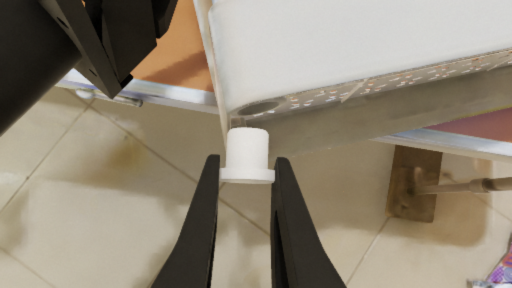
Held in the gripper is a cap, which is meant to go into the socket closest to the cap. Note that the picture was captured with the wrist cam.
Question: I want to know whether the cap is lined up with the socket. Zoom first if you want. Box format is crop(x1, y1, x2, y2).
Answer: crop(160, 70, 300, 210)
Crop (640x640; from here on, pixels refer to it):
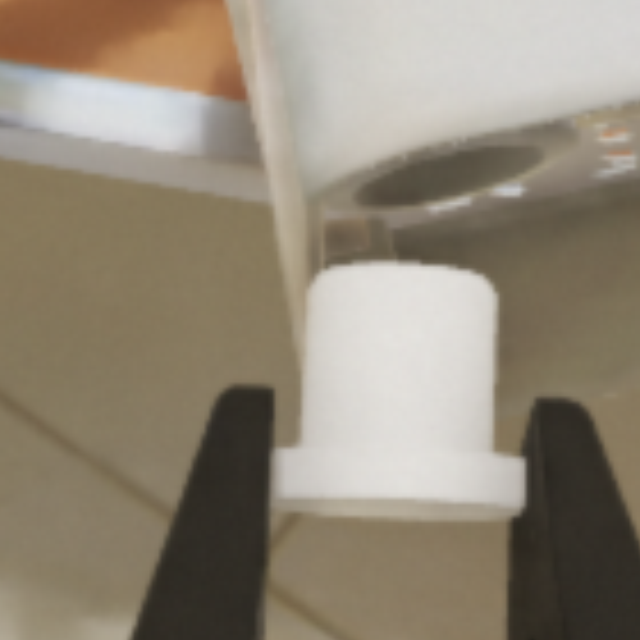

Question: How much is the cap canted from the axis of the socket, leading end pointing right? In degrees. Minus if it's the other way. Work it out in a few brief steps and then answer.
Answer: Leading end at (403, 279)
10 mm back along its center line: (397, 423)
If it were straight, that would be at (435, 420)
The difference has a component of 37.4 px left
At about 14.61 px/mm, that's 37.4 / 14.61 = 2.6 mm
Its back end leans asin(2.6 / 10) = 15° that way, so its leading end points right
Answer: +15

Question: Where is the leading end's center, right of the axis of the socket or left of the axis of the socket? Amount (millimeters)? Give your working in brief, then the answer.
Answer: Leading end at (403, 279), socket at (448, 175)
Gap along the axis ≈ 6.5 mm
Pushed straight in, it lands at (382, 189)
Its miss has a component of 67.8 px left
Scale that way ≈ 14.35 px/mm
Offset = 67.8 / 14.35 = 4.7 mm
Answer: Left, 4.7 mm

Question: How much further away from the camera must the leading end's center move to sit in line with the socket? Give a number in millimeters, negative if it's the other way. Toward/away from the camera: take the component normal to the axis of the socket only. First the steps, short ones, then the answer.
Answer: Leading end at (403, 279), socket at (448, 175)
Gap along the axis ≈ 6.5 mm
Pushed straight in, it lands at (382, 189)
Its miss has a component of 1.2 px closer to the camera
Scale that way ≈ 3.01 px/mm
Offset = 1.2 / 3.01 = 0.4 mm
Answer: +0.4

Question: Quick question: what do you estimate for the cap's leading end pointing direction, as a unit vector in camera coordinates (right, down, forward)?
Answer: [0.04, -0.99, 0.15]

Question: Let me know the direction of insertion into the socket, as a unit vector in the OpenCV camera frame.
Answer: [-0.22, -0.97, 0.13]
